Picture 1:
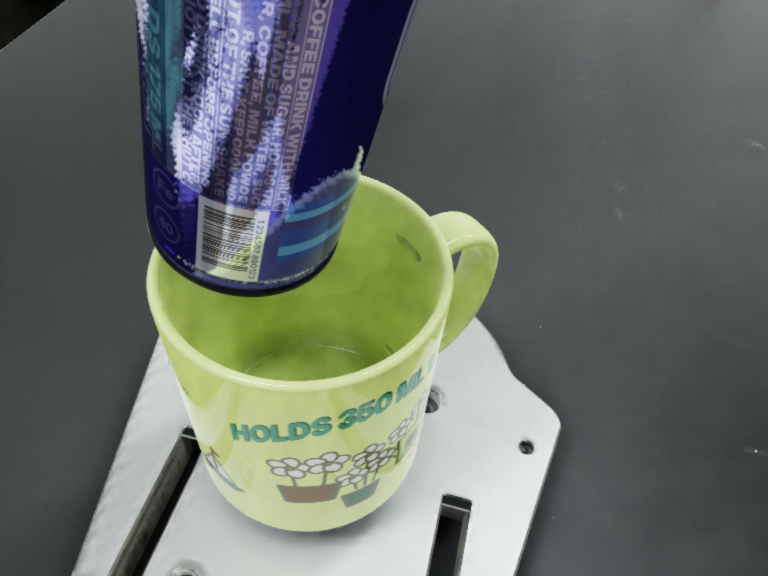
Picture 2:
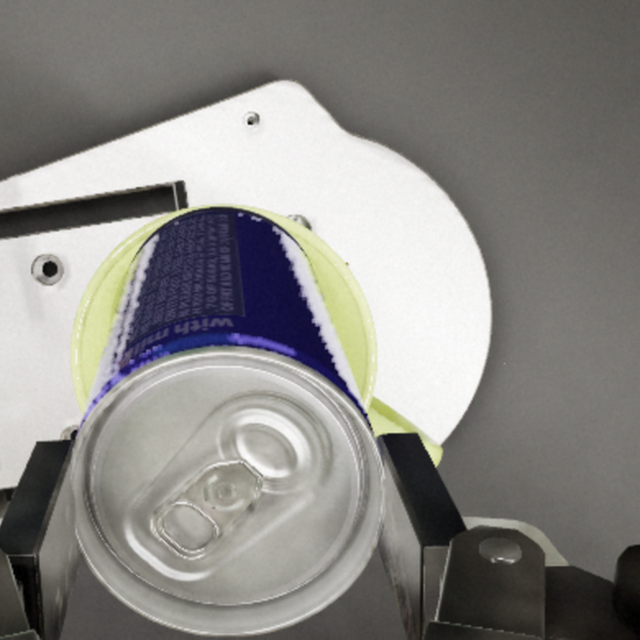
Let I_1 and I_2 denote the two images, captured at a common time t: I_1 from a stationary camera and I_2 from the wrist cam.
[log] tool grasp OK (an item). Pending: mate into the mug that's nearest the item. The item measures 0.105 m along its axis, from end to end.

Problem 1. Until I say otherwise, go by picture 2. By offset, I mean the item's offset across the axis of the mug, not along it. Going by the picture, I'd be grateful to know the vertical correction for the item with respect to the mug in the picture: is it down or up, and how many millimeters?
Down, 16.9 mm

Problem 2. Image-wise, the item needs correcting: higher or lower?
Lower

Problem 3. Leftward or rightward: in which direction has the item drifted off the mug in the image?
Leftward

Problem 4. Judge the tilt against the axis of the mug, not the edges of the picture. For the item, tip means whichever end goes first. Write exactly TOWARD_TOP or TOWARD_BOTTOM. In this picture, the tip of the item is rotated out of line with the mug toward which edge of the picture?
TOWARD_TOP
